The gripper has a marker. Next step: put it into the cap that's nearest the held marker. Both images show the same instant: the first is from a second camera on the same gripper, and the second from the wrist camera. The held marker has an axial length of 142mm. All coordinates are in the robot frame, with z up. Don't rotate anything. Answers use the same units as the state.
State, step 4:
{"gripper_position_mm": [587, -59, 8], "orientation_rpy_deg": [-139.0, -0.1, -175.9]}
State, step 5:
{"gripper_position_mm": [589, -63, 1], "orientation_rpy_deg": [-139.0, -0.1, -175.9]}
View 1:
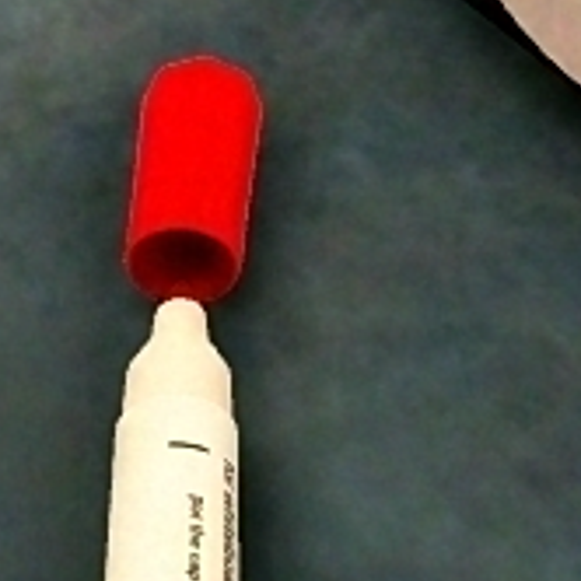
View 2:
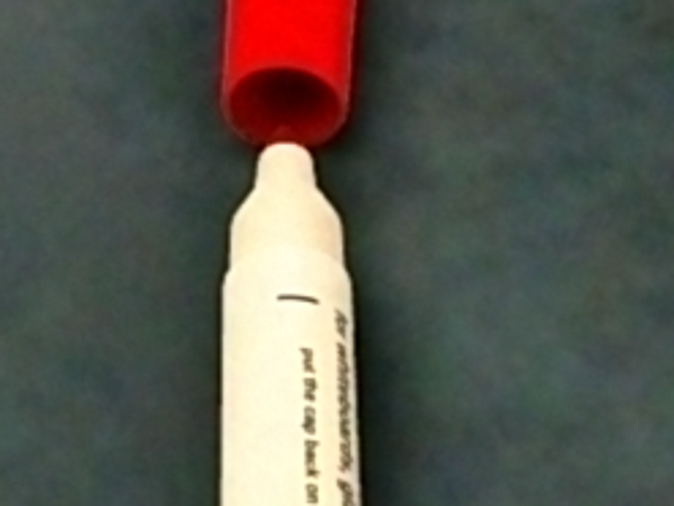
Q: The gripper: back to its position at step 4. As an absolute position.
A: [587, -59, 8]
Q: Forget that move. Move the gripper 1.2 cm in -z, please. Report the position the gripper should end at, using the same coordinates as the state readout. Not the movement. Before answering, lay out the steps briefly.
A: Now at [589, -63, 1]
Move by [0, 0, -12]
x: 589 + 0 = 589
y: -63 + 0 = -63
z: 1 - 12 = -11
Answer: [589, -63, -11]
